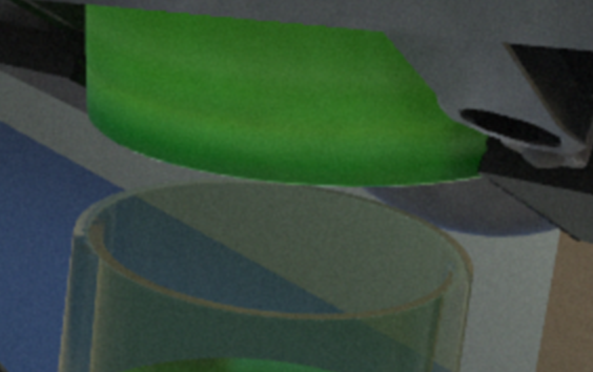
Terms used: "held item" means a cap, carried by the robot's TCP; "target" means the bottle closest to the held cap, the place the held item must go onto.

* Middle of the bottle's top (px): (280, 245)
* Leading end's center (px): (333, 117)
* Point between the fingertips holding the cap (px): (408, 63)
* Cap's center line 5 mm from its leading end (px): (335, 42)
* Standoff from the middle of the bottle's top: 7.6 mm
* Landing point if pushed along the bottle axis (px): (320, 225)
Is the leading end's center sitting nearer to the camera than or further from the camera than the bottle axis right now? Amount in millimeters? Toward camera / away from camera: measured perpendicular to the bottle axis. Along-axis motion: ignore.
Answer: Further, 4.5 mm
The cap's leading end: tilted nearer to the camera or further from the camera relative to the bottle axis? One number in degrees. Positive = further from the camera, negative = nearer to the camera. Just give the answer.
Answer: -1.2
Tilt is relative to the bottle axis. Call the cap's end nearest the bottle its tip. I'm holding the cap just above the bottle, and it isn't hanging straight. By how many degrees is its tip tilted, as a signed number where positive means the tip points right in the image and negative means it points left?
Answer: 5.2°
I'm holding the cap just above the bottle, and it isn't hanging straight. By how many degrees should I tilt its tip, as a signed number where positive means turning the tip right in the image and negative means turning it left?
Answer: -5.2°
